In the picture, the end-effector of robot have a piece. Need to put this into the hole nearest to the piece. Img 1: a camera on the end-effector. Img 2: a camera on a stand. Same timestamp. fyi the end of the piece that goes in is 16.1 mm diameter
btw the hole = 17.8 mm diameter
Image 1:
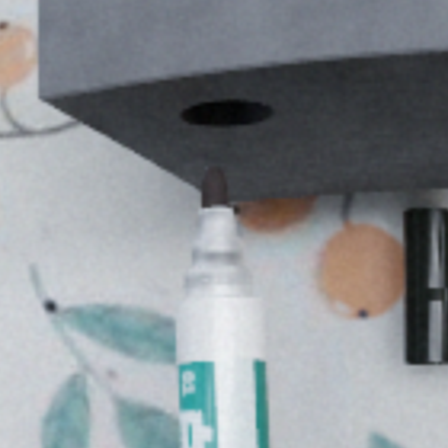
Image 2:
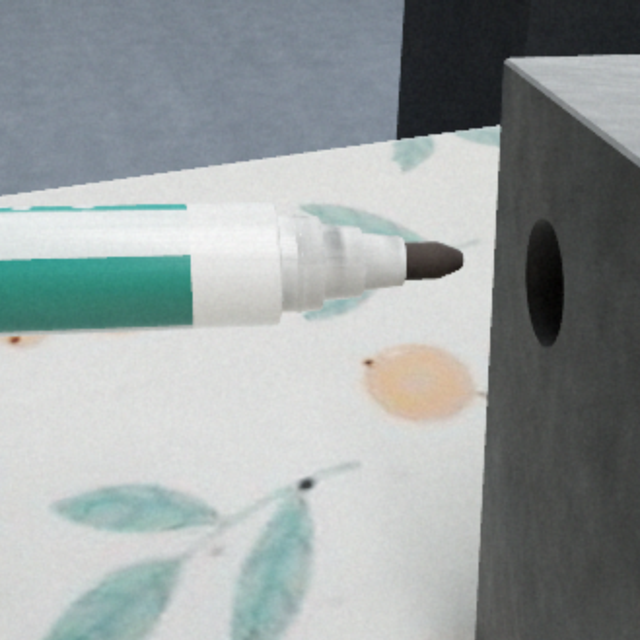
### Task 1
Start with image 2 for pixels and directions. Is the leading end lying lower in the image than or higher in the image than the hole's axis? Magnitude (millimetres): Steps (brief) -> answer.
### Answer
Leading end at (462, 259), hole at (543, 283)
Gap along the axis ≈ 11.2 mm
Pushed straight in, it lands at (541, 255)
Its miss has a component of 28.6 px toward the top of the picture
Scale that way ≈ 7.3 px/mm
Offset = 28.6 / 7.3 = 3.9 mm
Final answer: Higher, 3.9 mm
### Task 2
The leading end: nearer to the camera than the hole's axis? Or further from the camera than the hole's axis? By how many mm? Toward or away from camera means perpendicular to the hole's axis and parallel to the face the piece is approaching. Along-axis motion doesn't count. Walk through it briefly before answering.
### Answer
Image 2: leading end at (462, 259), hole at (543, 283)
Image 1: leading end at (213, 167), hole at (227, 114)
Let g be the gap along the axis, d the offset away from image 2's camera, and s the offset downward in image 2
s ≈ -3.9 mm
In image 2 it looks 10.9 mm out along the axis: 0.96 g + 0.29 d = 10.9
In image 1 it looks -2.8 mm across the axis (right is positive): -0.8 d + 0.6 s = -2.8
Solving: g = 11.2 mm, d = 0.6 mm
Final answer: Further, 0.6 mm
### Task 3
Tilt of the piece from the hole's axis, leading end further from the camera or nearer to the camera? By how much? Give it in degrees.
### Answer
Further, 1°
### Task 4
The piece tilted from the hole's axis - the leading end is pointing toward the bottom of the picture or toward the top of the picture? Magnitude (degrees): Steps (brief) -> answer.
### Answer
Leading end at (462, 259)
50 mm back along its center line: (87, 270)
If it were straight, that would be at (88, 280)
The difference has a component of 10.8 px toward the top of the picture
At about 7.84 px/mm, that's 10.8 / 7.84 = 1.4 mm
Its rear end leans asin(1.4 / 50) = 2° that way, so its leading end points toward the bottom of the picture
Final answer: Down, 2°
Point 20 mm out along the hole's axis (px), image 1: (231, 214)
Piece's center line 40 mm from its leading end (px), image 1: (222, 379)
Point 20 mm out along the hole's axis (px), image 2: (402, 292)
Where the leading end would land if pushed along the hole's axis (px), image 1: (211, 110)
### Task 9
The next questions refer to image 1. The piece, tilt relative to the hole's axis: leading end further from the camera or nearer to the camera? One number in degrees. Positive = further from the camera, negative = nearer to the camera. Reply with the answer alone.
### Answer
+2
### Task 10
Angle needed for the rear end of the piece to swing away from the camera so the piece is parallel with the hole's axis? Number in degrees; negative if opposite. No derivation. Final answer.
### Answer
+2
